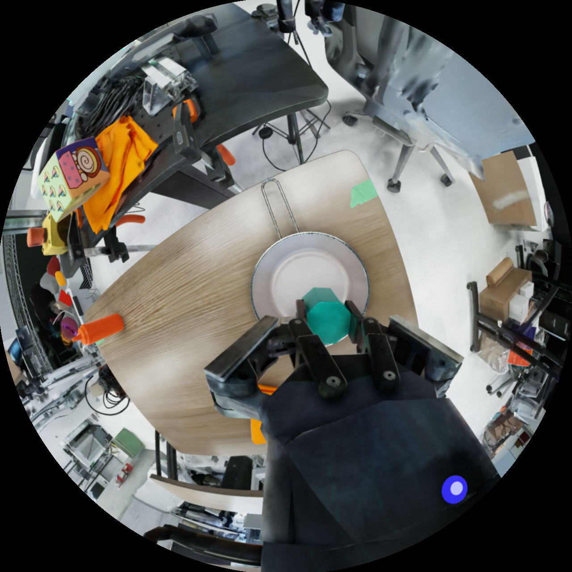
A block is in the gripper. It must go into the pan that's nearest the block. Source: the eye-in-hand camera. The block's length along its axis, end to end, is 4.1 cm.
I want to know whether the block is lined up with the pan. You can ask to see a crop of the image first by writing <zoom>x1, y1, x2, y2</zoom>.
<zoom>180, 200, 390, 410</zoom>
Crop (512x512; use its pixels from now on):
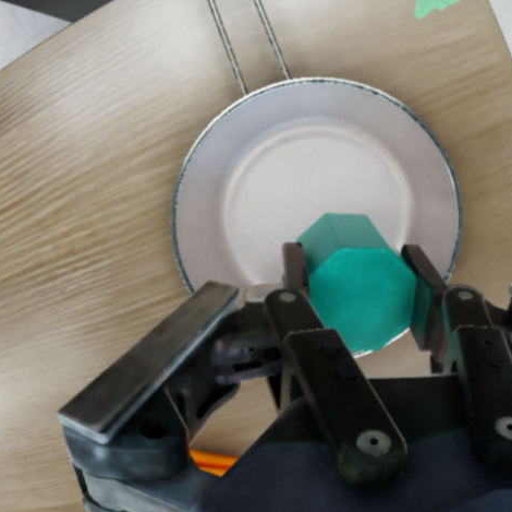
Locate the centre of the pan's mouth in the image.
(319, 230)
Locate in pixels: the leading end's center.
(342, 257)
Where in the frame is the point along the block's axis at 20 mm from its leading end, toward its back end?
(350, 277)
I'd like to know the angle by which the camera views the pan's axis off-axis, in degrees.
14
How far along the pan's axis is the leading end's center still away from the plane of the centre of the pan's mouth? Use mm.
Can't tell exactly when looking along the axis: about 13 to 36 mm. A look from the side would settle it.
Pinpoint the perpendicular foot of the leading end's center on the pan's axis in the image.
(322, 248)
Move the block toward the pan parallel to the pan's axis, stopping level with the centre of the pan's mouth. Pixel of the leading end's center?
(336, 238)
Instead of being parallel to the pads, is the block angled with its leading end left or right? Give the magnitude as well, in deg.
0°
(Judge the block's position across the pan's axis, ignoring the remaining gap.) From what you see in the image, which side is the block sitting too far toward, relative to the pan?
The right
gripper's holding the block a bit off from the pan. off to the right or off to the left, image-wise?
to the right
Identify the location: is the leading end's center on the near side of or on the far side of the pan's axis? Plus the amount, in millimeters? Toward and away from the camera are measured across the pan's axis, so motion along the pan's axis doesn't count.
5.6 mm to the far side
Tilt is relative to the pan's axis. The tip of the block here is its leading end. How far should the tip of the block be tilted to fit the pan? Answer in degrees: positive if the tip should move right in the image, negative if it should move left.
+2°
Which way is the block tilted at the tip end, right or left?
Left
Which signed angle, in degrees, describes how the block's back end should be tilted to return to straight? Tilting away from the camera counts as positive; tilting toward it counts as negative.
-4°
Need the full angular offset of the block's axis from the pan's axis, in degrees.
5
